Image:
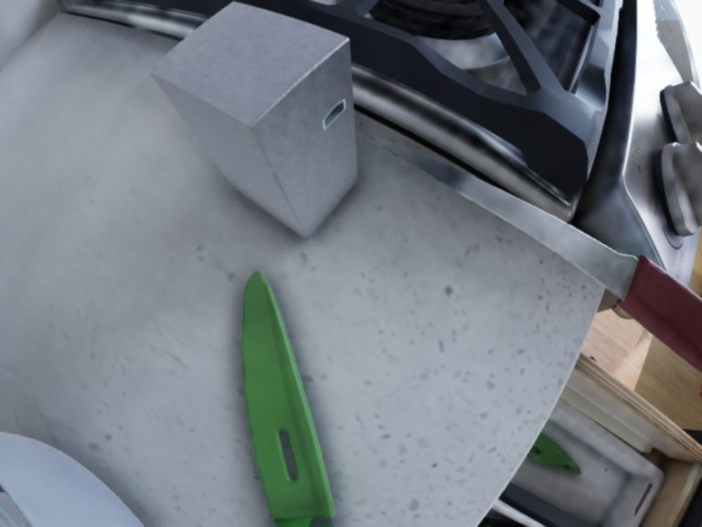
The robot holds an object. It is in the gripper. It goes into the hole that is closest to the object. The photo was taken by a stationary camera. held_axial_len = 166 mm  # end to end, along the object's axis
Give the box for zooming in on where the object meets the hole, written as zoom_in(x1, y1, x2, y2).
zoom_in(280, 20, 510, 250)
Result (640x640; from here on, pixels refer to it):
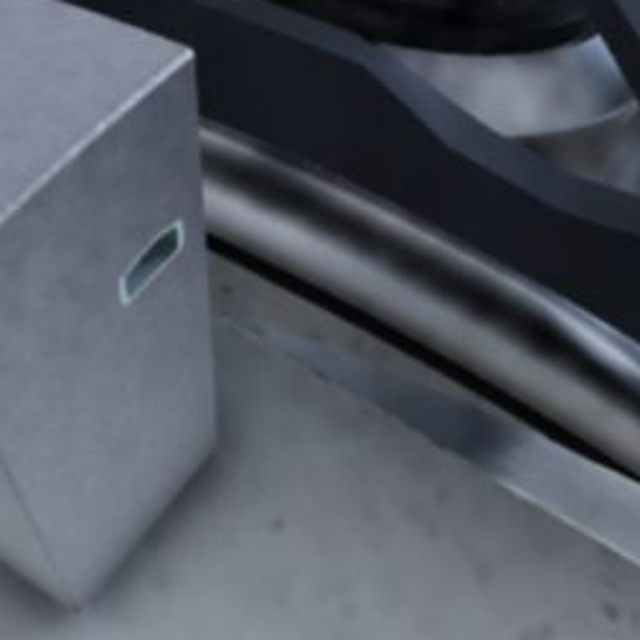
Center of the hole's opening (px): [152, 259]
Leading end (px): [216, 315]
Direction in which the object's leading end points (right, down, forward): [-0.82, -0.49, 0.30]
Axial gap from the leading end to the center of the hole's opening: 12.4 mm
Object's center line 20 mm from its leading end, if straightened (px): [398, 423]
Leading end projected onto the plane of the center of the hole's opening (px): [114, 259]
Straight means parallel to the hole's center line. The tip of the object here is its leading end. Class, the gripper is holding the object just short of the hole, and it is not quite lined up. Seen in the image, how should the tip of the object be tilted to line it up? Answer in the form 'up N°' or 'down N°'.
up 6°
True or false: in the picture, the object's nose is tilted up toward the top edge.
False
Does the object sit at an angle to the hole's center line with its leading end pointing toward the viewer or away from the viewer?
Away
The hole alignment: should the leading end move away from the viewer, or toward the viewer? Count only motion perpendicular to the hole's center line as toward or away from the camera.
Away
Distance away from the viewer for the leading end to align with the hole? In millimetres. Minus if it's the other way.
+7.4
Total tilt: 8°
